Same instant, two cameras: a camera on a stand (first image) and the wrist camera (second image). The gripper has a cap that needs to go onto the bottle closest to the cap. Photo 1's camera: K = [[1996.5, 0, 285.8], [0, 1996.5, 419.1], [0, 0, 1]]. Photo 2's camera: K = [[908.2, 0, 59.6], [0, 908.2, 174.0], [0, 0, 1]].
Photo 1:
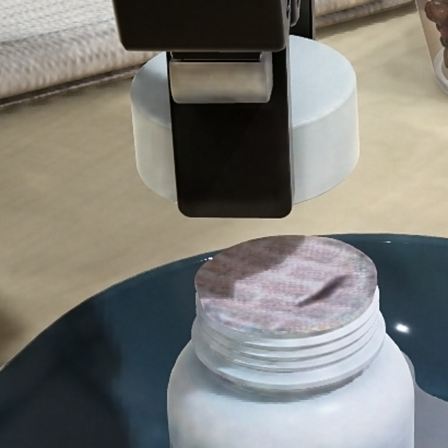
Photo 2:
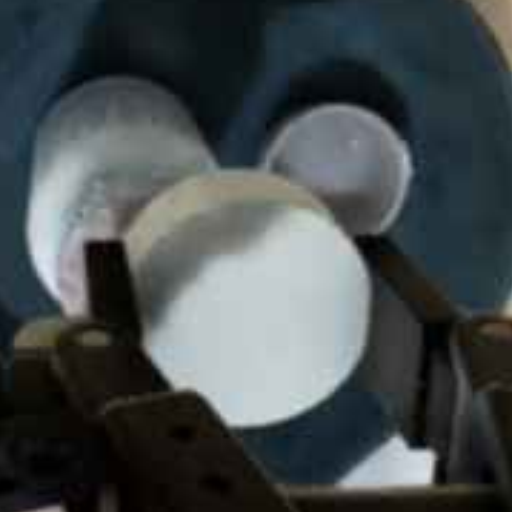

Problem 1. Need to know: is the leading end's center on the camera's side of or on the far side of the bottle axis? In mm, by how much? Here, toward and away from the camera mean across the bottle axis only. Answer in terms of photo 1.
15.9 mm to the far side
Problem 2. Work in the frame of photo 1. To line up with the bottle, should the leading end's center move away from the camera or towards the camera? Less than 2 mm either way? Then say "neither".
Towards
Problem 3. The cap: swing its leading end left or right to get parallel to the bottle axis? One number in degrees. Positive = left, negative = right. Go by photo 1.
1
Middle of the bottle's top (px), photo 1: (285, 280)
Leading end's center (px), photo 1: (248, 156)
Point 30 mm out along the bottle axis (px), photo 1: (280, 145)
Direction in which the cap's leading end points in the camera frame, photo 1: [0.05, 0.81, 0.59]
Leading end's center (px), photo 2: (230, 278)
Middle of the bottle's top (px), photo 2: (142, 276)
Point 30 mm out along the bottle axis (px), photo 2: (156, 346)
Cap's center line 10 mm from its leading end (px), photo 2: (240, 301)
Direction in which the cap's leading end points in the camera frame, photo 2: [0.00, -0.30, 0.95]
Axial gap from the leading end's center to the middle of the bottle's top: 19.1 mm
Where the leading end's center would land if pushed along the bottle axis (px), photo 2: (214, 239)
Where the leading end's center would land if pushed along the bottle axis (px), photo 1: (251, 240)
